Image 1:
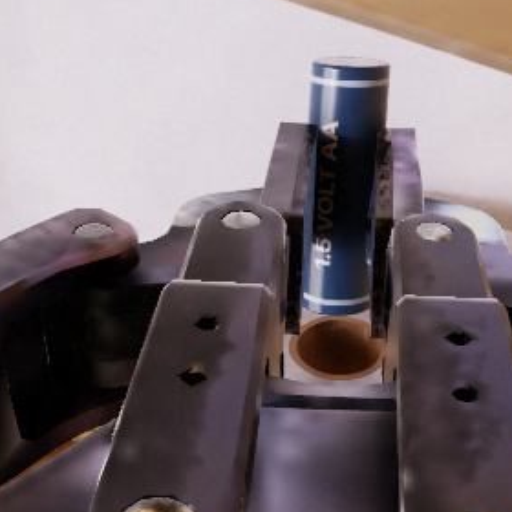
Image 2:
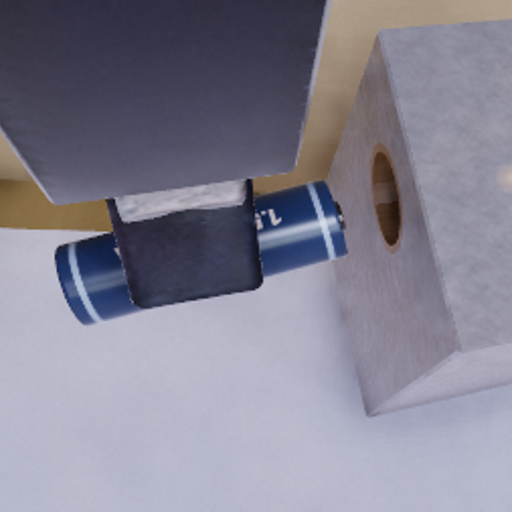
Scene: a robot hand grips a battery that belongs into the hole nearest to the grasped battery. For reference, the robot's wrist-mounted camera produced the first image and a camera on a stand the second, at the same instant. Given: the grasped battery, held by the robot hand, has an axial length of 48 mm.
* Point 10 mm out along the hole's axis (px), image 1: x=340, y=305

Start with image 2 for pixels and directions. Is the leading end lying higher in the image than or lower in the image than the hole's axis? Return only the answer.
Lower

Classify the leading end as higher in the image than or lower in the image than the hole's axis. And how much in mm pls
Lower, 2 mm
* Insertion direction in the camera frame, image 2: [0.94, -0.15, 0.32]
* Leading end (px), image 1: x=335, y=306

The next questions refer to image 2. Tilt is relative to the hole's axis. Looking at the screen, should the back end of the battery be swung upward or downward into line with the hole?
upward
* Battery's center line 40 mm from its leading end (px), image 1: x=345, y=103

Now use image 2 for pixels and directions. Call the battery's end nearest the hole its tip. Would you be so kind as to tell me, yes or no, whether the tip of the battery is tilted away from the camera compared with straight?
No
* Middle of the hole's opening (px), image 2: x=385, y=199

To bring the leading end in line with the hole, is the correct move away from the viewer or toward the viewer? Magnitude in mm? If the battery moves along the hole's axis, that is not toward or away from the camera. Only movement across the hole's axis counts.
Toward, 1 mm
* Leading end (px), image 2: x=342, y=217
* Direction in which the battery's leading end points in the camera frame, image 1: [-0.08, 0.97, 0.25]
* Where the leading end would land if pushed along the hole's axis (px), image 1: x=335, y=340
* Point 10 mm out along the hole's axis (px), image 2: x=332, y=207
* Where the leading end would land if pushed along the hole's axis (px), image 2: x=386, y=210
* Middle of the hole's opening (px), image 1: x=339, y=346
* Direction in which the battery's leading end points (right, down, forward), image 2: [0.95, -0.27, 0.17]

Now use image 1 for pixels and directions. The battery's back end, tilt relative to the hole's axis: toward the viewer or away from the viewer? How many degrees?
Away, 10 degrees

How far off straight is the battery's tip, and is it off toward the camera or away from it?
10°, toward the camera
